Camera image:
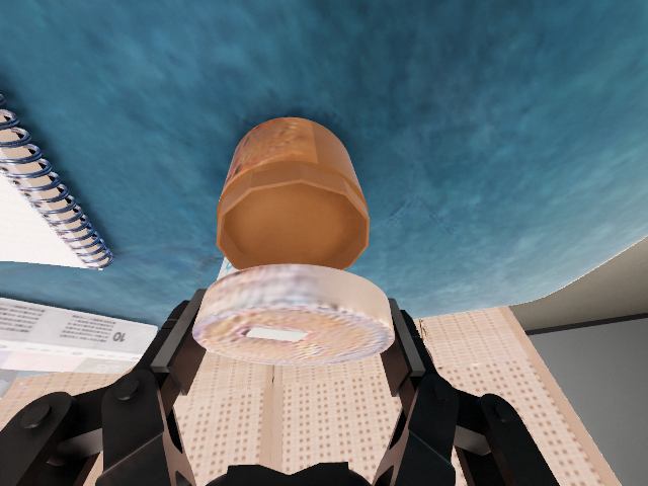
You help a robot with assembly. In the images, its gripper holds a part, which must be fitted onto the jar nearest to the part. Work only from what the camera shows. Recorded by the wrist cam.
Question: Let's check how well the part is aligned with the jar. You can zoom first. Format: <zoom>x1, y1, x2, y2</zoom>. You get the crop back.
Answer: <zoom>160, 160, 440, 440</zoom>
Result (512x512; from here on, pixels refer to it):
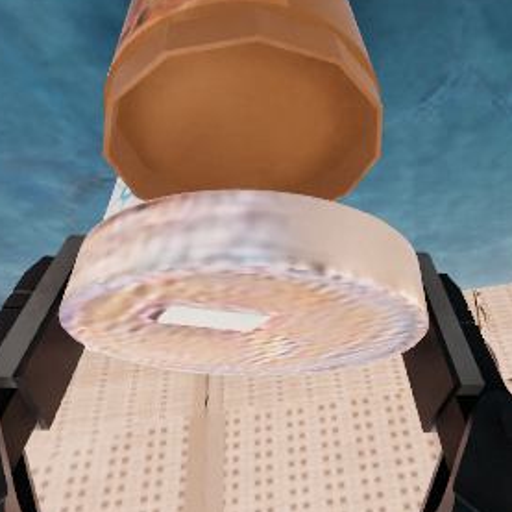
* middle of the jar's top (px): [250, 156]
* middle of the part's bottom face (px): [254, 279]
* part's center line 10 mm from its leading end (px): [251, 318]
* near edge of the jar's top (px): [245, 35]
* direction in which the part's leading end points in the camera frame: [-0.01, -0.76, 0.65]
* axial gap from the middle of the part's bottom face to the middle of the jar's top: 28.8 mm
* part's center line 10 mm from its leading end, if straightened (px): [256, 318]
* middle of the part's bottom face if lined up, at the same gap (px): [253, 250]
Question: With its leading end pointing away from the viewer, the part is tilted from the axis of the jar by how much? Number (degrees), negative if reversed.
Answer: -1
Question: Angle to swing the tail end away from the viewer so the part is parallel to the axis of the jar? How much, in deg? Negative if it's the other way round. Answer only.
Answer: -1
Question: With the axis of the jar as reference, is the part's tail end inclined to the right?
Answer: no
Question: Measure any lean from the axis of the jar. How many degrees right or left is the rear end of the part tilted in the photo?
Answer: 6° left.
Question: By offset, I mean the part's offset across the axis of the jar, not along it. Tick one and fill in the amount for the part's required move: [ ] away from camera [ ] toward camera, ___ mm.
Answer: Toward camera, 16.1 mm
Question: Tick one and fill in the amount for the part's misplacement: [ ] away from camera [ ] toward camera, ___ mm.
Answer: Away from camera, 16.1 mm
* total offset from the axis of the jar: 16.1 mm
